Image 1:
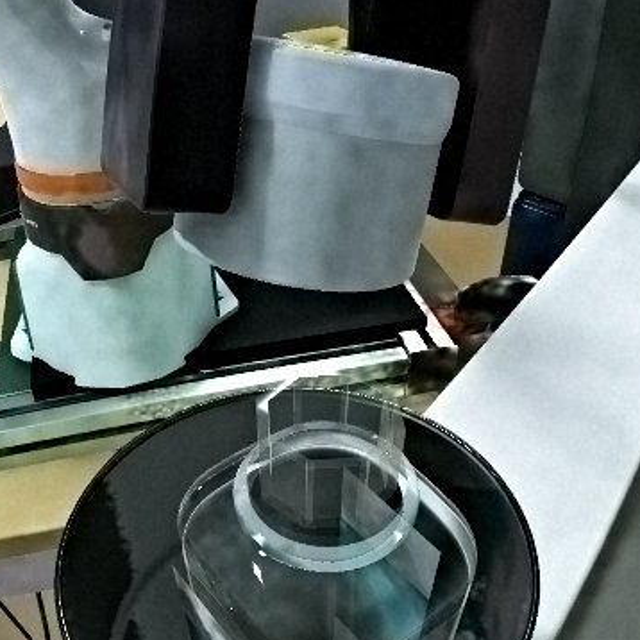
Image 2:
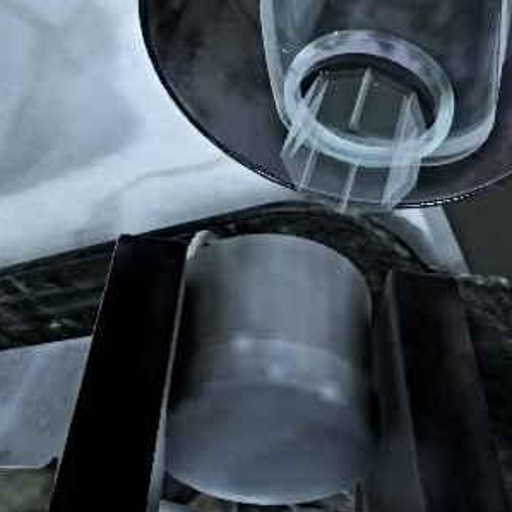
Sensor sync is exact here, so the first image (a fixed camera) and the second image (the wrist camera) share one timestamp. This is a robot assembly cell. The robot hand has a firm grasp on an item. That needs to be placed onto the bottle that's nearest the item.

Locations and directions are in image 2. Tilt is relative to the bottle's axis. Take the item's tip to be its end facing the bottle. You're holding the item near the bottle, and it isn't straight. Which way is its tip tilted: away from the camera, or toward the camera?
away
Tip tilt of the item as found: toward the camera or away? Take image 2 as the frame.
As found, the tip is tilted 8° away from the camera.
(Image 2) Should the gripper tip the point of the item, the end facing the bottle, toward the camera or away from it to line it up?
Toward the camera
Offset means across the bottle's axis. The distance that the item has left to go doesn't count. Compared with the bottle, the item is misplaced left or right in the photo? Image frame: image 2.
Left
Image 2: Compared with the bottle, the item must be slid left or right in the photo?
Right
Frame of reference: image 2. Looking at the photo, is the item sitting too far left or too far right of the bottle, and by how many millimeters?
Too far left, 4.3 mm
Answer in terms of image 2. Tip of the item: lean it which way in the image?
Right
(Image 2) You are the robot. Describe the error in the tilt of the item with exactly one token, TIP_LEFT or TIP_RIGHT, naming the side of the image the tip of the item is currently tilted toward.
TIP_LEFT
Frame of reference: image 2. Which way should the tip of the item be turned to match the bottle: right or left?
Right
